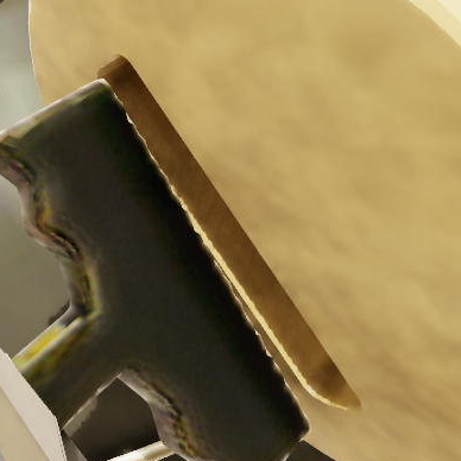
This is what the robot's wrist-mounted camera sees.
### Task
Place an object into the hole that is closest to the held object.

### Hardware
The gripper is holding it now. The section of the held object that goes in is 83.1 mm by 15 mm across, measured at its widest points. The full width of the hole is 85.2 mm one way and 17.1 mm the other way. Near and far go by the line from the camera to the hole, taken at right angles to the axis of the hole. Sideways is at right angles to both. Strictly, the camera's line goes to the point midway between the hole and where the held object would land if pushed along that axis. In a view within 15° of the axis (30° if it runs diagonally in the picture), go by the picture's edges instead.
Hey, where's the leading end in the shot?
(202, 259)
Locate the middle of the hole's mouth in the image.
(224, 239)
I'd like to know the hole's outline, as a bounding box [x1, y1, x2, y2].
[91, 45, 370, 416]
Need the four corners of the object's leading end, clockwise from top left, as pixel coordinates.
(83, 91), (112, 70), (321, 426), (276, 412)
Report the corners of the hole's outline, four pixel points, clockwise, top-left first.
(118, 45), (370, 416), (312, 400), (91, 78)
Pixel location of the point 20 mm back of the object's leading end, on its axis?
(131, 320)
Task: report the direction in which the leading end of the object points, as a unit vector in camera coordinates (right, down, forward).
[0.74, -0.53, 0.43]
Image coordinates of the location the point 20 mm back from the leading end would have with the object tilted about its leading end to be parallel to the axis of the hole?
(129, 321)
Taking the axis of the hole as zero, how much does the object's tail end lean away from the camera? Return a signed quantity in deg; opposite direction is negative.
-5
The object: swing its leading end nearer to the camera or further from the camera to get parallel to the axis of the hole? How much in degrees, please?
5° nearer
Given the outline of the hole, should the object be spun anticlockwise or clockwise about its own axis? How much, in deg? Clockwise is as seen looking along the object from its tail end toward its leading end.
6° anticlockwise
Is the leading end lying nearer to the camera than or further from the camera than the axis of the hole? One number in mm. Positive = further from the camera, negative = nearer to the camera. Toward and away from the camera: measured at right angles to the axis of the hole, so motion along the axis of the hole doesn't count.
+2.7
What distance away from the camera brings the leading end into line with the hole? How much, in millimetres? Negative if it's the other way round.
-2.7
